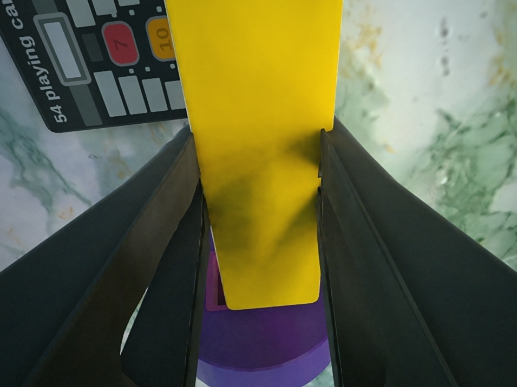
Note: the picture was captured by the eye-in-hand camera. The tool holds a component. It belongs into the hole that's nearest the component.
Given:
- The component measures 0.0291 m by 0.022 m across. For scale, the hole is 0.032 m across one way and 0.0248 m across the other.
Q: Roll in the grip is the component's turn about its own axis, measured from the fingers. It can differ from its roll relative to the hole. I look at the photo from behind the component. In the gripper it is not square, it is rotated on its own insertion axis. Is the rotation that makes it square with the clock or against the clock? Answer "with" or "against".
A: with
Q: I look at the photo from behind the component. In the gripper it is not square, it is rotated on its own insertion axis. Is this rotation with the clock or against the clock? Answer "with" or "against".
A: against
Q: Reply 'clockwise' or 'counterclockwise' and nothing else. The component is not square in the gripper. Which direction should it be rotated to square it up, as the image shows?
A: clockwise
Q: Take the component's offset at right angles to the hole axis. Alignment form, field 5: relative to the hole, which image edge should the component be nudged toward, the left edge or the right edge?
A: Left edge
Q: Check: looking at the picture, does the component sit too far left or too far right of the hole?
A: Too far right
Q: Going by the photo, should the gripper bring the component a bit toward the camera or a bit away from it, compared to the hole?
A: A bit away from the camera, 16.7 mm.
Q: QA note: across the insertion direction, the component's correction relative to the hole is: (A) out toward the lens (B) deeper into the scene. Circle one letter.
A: B
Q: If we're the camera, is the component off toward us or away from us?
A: toward us
